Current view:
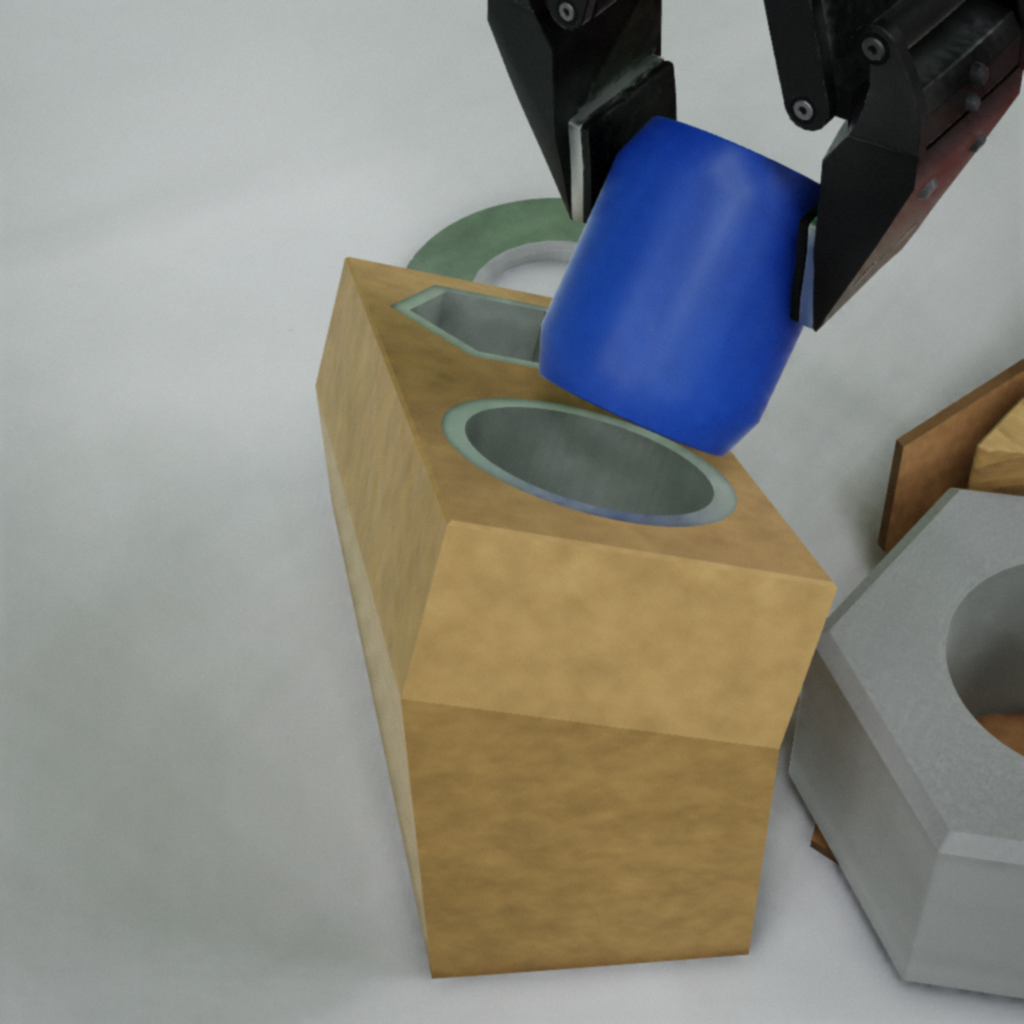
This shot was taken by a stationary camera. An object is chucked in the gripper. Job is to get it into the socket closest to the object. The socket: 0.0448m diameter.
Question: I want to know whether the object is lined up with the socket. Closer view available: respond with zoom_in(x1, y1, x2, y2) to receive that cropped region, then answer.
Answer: zoom_in(420, 0, 1000, 580)
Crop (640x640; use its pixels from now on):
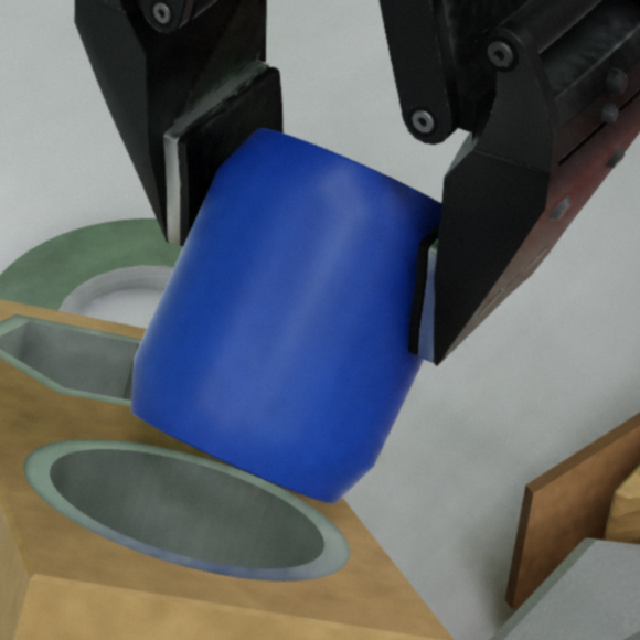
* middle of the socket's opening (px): [187, 505]
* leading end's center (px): [232, 457]
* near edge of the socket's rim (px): [172, 552]
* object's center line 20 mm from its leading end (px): [285, 341]
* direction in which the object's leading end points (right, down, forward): [-0.41, 0.90, 0.14]
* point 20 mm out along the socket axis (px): [222, 387]
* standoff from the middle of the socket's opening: 8 mm
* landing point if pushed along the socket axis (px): [218, 504]
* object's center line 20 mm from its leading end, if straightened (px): [268, 338]
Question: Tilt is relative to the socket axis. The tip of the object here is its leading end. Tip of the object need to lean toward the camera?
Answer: No
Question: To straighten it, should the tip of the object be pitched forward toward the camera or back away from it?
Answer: The tip should be pitched back away from the camera.
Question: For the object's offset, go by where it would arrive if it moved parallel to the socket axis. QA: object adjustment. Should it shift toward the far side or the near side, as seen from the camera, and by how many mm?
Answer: Near side, 5 mm
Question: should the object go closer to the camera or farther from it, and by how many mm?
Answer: closer to the camera, 5 mm
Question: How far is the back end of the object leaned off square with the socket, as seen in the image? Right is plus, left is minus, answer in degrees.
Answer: 7.9°
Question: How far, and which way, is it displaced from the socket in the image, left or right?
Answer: 5 mm right
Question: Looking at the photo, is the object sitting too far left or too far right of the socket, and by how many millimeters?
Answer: Too far right, 5 mm
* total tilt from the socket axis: 15.4°
